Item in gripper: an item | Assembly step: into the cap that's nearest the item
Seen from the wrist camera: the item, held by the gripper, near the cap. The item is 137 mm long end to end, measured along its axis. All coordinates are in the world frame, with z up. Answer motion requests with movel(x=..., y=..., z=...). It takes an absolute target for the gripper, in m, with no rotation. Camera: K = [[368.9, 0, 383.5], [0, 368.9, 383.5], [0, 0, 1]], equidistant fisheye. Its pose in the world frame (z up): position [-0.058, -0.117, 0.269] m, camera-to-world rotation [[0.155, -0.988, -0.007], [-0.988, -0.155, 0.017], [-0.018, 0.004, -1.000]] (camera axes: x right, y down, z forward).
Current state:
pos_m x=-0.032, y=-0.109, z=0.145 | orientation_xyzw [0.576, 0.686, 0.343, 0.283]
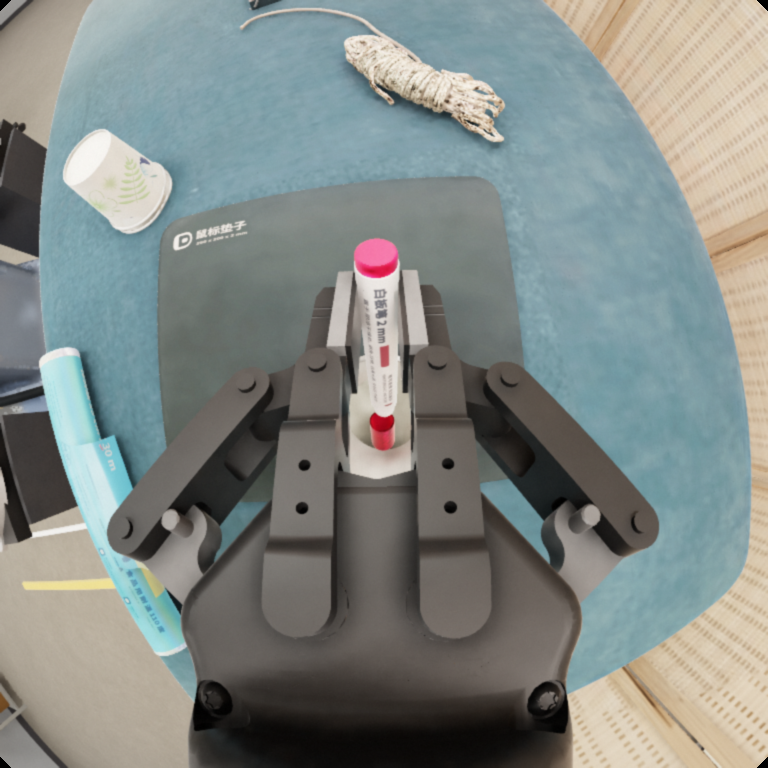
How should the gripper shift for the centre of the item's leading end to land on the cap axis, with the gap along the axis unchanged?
movel(x=-0.034, y=-0.107, z=0.146)
